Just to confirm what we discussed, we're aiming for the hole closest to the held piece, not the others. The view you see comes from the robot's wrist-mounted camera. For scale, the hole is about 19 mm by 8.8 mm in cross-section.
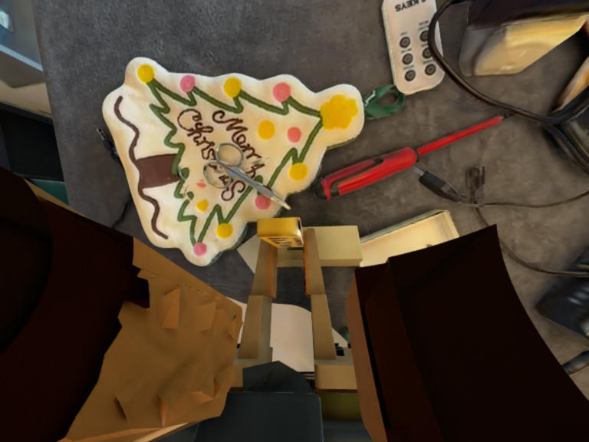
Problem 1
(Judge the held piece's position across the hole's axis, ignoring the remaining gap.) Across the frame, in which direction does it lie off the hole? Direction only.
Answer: left
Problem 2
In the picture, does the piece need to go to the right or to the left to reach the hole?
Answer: It needs to go to the right.
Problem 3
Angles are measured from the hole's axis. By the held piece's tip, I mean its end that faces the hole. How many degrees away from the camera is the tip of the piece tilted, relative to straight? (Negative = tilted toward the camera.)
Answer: 15.1°
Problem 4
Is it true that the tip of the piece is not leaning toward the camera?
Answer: Yes
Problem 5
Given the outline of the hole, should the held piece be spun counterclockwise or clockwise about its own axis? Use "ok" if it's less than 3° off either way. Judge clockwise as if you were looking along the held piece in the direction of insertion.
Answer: ok
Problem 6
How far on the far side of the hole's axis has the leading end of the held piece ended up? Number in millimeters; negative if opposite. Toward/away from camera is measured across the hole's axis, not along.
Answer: -0.9
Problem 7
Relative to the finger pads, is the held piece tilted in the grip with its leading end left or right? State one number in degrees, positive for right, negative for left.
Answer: -0.5
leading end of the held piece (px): (289,241)
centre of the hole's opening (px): (298,243)
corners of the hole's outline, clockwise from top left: (285,238), (312,237), (313,249), (284,250)
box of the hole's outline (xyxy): [284, 237, 313, 250]
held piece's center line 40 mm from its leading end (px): (279,228)
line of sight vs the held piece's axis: 9.3°
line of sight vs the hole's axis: 22.0°
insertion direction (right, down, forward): [0.09, 0.49, 0.87]
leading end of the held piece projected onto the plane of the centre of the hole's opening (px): (291,247)
